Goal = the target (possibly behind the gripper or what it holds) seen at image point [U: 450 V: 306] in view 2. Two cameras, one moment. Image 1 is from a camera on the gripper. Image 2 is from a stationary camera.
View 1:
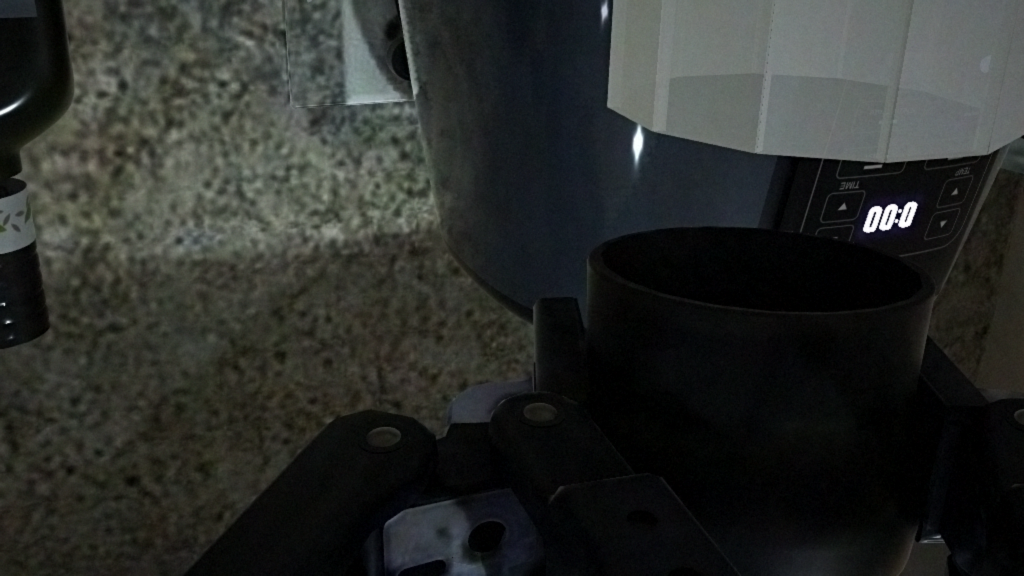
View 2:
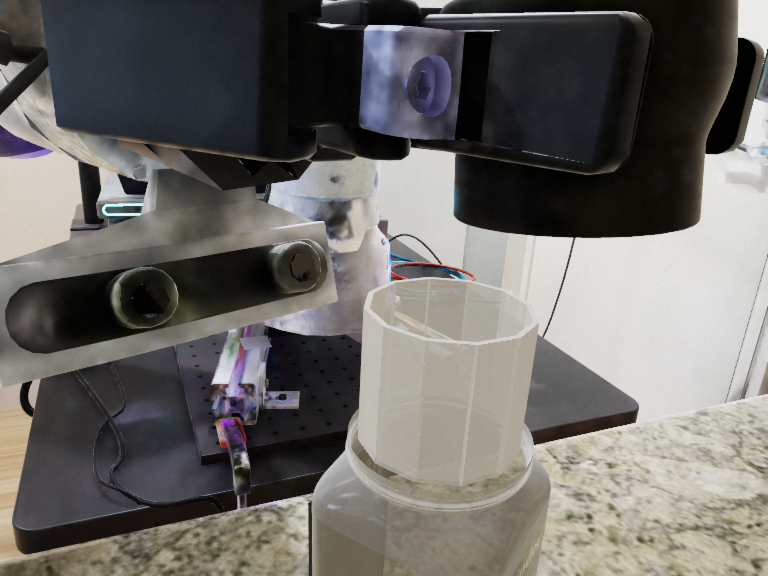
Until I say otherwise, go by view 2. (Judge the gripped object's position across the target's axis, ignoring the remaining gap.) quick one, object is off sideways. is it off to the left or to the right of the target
to the right
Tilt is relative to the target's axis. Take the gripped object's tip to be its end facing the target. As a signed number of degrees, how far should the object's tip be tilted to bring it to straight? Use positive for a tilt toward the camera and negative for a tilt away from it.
-3°
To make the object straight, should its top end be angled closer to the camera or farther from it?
It should be angled closer to the camera.
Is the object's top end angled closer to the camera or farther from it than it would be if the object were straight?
It's angled farther from the camera.
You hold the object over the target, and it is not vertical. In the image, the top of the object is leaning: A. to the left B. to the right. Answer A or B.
A
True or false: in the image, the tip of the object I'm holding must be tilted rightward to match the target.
False
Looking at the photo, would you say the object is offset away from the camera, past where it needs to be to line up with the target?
No
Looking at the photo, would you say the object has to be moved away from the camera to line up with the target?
Yes
